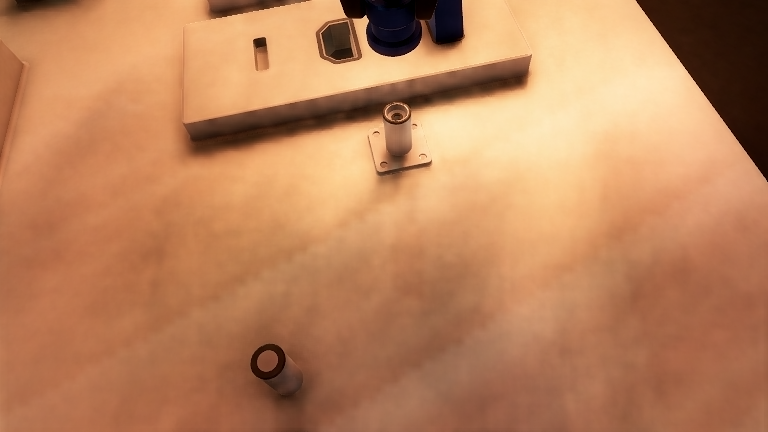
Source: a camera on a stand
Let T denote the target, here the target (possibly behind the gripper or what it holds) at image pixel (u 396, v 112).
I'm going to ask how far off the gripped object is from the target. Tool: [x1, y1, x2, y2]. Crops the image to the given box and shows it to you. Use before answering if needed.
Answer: [270, 0, 480, 210]
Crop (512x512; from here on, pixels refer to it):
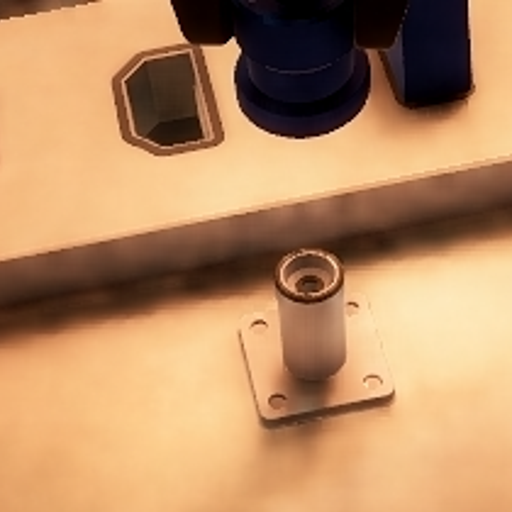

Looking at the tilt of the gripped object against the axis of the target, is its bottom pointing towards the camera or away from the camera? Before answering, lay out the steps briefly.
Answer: Bottom at [303, 90]
10 mm back along its center line: [297, 14]
If it were straight, that would be at [298, 9]
The difference has a component of 4.8 px towards the camera
At about 6.5 px/mm, that's 4.8 / 6.5 = 0.7 mm
Its top leans asin(0.7 / 10) = 4° that way, so its bottom points away from the camera
Answer: Away

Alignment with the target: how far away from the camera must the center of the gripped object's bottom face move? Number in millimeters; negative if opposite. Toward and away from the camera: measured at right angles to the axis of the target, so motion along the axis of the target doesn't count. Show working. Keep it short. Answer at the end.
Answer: Bottom at [303, 90], target at [309, 273]
Gap along the axis ≈ 20.0 mm
Pushed straight on, it lands at [311, 224]
Its miss has a component of 48.6 px away from the camera
Scale that way ≈ 6.24 px/mm
Offset = 48.6 / 6.24 = 7.8 mm
Answer: -7.8

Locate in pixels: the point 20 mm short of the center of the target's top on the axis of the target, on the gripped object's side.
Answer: [300, 142]
